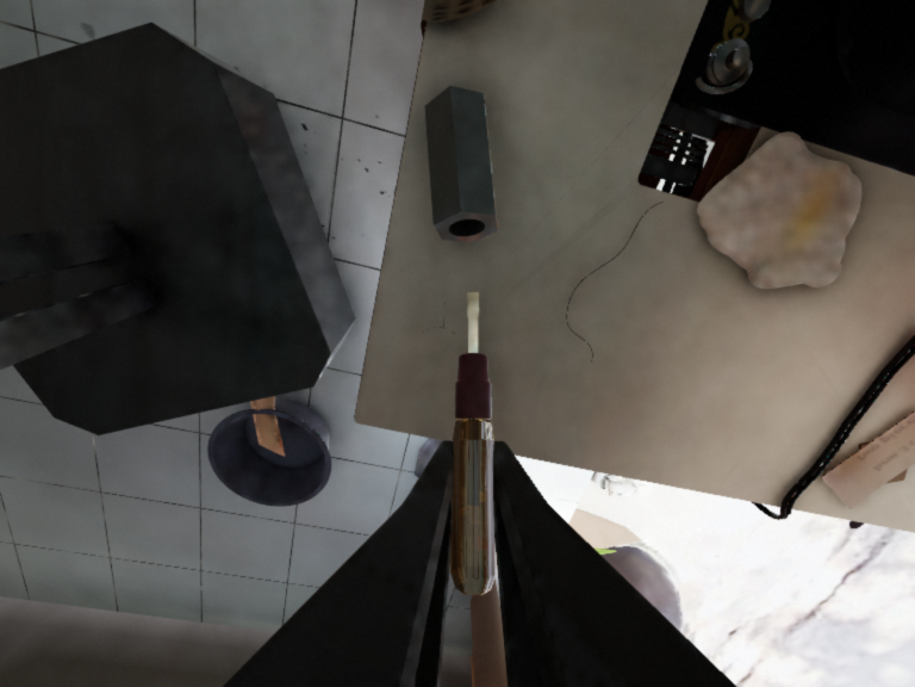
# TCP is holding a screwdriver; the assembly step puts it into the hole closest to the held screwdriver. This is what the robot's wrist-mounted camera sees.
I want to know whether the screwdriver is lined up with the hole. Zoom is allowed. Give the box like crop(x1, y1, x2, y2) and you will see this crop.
crop(340, 210, 590, 460)
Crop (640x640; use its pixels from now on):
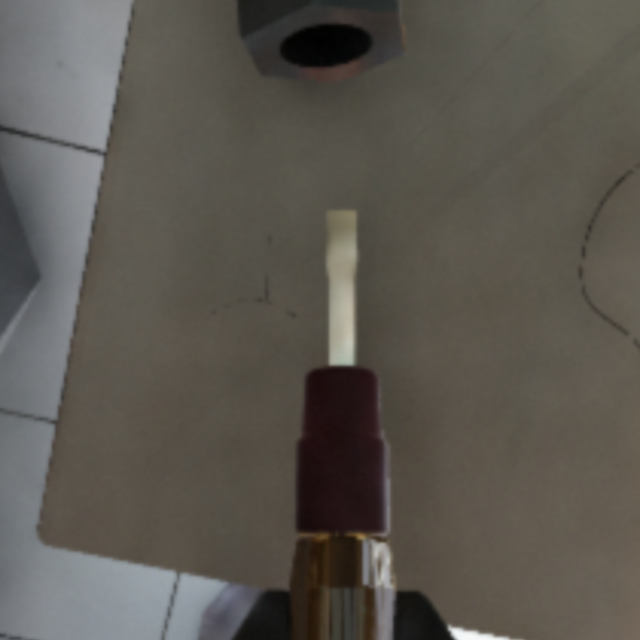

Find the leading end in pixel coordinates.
(341, 211)

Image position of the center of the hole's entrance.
(325, 46)

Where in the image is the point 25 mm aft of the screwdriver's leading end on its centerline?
(341, 396)

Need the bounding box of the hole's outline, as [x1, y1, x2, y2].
[278, 23, 372, 67]

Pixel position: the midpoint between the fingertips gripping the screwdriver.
(342, 631)

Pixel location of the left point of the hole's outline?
(279, 51)

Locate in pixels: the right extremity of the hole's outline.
(372, 41)

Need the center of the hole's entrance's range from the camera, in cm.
13.0 cm

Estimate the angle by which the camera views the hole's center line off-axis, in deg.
64

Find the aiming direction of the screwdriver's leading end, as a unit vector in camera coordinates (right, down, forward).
[0.01, -0.96, 0.28]

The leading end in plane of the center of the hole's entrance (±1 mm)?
no

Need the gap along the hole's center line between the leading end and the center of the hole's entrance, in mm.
21.0

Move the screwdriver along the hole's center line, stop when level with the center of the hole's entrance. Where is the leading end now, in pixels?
(328, 61)

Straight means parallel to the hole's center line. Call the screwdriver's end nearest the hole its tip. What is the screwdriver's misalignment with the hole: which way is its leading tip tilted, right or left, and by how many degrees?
Right, 5 degrees

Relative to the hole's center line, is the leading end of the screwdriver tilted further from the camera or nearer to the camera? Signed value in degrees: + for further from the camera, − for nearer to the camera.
+8

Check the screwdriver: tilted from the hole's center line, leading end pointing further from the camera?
yes

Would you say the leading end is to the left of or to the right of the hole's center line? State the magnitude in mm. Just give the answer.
0.2 mm right

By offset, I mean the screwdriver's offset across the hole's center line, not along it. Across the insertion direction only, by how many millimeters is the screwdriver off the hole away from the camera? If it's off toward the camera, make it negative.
+4.4 mm
